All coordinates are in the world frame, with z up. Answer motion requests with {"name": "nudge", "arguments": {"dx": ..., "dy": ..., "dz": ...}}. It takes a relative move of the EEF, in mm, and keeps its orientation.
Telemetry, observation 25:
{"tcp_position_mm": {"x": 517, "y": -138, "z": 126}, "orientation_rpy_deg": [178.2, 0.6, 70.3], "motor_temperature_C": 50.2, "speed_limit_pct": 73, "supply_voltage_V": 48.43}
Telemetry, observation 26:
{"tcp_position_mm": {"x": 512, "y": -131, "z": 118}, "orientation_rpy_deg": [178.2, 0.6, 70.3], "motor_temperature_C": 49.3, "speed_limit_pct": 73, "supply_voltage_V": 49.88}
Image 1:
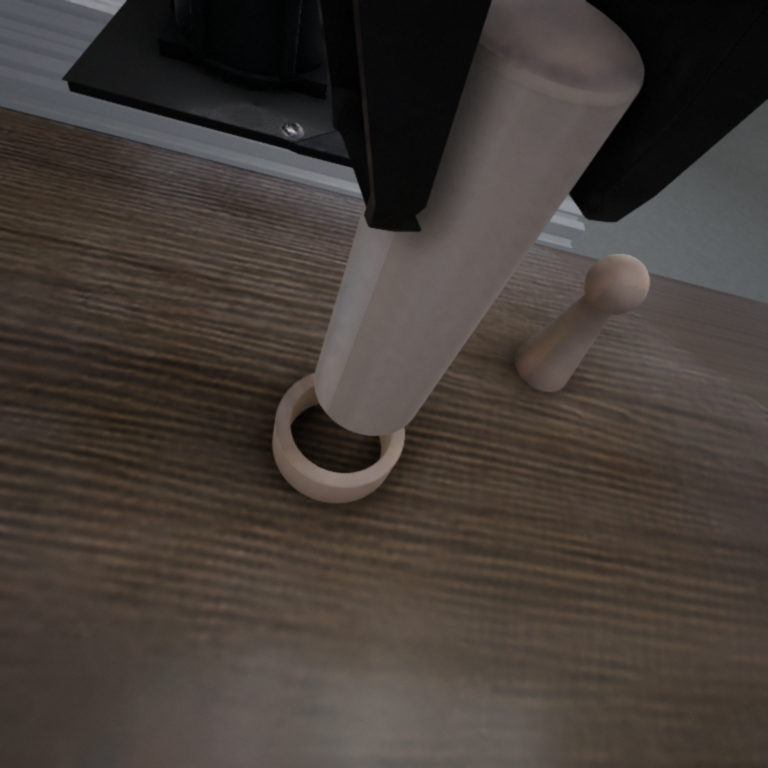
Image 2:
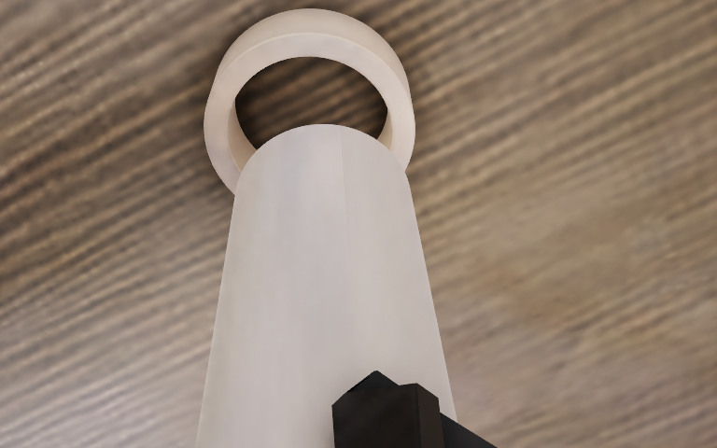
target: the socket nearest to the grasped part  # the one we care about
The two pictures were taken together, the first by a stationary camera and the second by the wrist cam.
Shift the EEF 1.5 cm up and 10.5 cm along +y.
{"name": "nudge", "arguments": {"dx": 0, "dy": 105, "dz": 15}}
